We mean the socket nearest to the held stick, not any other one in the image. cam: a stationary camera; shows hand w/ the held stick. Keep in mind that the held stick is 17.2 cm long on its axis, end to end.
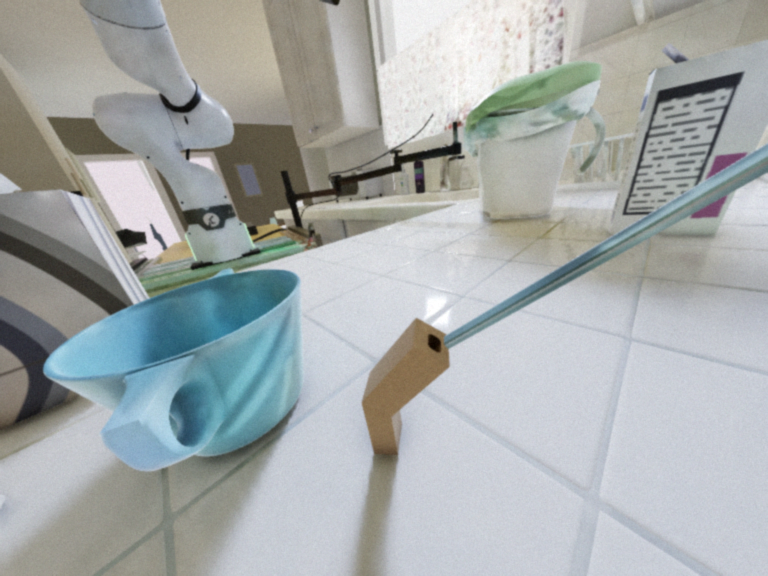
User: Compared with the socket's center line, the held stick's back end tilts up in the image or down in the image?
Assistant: down
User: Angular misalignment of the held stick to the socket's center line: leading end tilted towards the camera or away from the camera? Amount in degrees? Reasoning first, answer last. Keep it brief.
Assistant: If it were straight, the held stick would be seen about 57° from end-on
It's seen about 62° from end-on
Its back end leans 62 - 57 = 5° away from the camera, so its leading end points towards the camera
Final answer: towards, 5°
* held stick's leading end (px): (446, 342)
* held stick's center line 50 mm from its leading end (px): (637, 232)
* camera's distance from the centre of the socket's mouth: 8.3 cm
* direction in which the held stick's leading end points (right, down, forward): [-0.63, 0.57, 0.53]
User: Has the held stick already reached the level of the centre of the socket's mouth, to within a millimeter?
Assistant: no
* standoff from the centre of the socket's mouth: 4.5 mm
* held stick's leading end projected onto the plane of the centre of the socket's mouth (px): (438, 350)
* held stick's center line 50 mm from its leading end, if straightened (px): (597, 198)
